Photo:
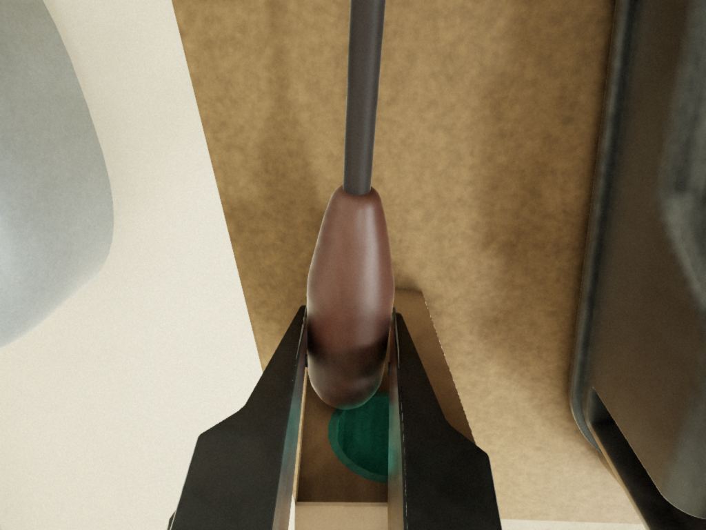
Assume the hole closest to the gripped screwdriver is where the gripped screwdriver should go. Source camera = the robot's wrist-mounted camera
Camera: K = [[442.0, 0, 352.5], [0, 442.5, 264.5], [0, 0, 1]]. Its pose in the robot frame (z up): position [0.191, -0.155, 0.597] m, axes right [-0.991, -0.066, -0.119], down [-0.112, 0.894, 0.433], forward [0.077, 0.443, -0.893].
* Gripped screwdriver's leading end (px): (344, 389)
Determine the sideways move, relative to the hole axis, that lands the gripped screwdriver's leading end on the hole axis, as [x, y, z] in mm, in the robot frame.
[-10.5, 0.0, 8.9]
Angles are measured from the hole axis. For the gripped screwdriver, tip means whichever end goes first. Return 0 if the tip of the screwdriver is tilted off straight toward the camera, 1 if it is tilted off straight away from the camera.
1
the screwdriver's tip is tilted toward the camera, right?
no
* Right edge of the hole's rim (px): (436, 438)
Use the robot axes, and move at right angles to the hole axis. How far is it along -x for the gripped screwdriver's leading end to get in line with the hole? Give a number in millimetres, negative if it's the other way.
10
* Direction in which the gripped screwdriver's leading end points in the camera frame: [-0.05, 0.80, 0.59]
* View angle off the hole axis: 44°
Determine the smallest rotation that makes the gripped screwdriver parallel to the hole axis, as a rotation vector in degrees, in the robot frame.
[10, 0, 0]
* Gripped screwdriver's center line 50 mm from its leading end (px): (356, 199)
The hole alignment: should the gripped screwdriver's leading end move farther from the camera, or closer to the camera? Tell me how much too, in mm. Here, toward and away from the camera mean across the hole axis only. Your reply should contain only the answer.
Closer, 9 mm
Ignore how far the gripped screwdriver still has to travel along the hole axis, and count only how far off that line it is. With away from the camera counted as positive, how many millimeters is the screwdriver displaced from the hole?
9 mm
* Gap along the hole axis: 2 mm
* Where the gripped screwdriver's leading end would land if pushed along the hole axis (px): (344, 396)
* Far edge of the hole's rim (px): (387, 396)
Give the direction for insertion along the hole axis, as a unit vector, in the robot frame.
[0.00, 1.00, 0.00]
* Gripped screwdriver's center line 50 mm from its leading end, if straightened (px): (360, 180)
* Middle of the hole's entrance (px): (386, 432)
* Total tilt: 10°
